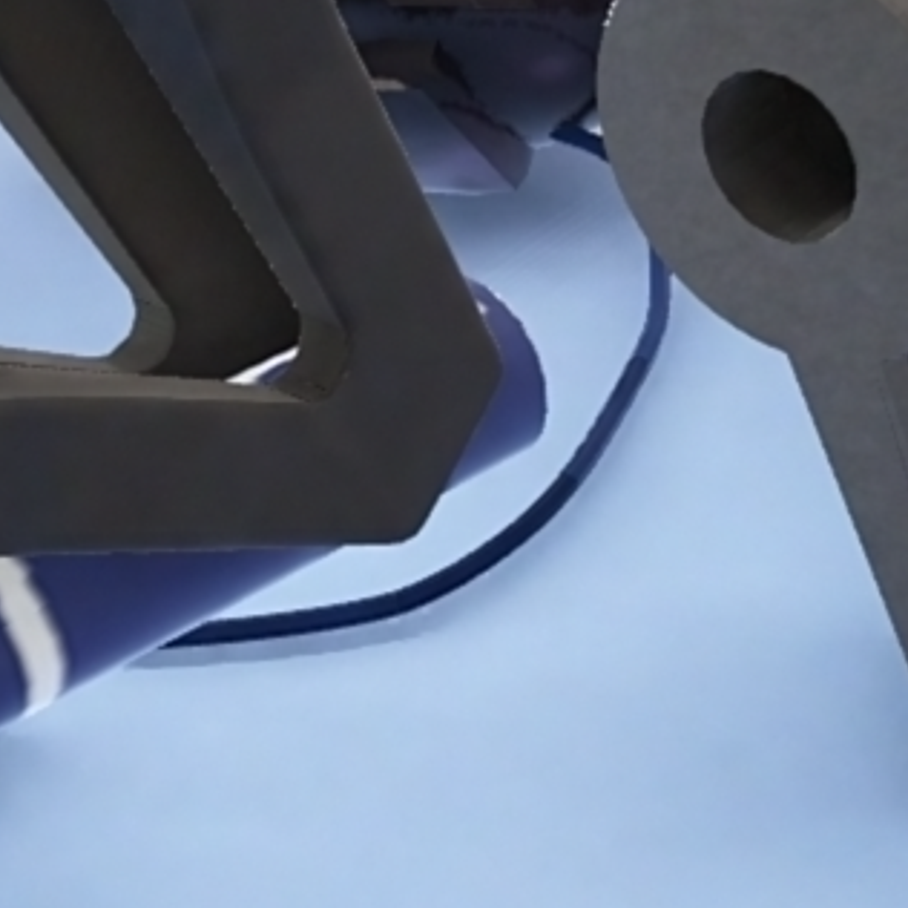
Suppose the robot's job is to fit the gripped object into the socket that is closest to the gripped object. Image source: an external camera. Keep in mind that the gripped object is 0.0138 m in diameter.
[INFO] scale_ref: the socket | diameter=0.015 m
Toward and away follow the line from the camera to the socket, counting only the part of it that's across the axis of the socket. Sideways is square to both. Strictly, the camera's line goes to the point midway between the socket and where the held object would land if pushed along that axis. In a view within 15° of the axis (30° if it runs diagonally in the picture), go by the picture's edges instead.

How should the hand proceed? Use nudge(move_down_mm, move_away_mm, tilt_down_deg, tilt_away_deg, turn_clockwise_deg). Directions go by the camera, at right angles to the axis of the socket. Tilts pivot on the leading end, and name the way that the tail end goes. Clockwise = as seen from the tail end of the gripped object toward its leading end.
nudge(-0.4, -2.2, 7, -4, 0)
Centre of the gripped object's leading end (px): (499, 356)
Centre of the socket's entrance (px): (777, 157)
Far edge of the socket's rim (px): (723, 195)
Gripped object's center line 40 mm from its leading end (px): (32, 591)
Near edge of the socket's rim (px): (835, 117)
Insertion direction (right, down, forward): [0.69, -0.46, 0.55]
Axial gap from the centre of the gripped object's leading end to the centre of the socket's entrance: 32.2 mm
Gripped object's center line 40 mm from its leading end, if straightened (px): (83, 644)
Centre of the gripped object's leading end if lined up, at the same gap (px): (511, 341)
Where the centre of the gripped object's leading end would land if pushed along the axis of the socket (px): (764, 172)
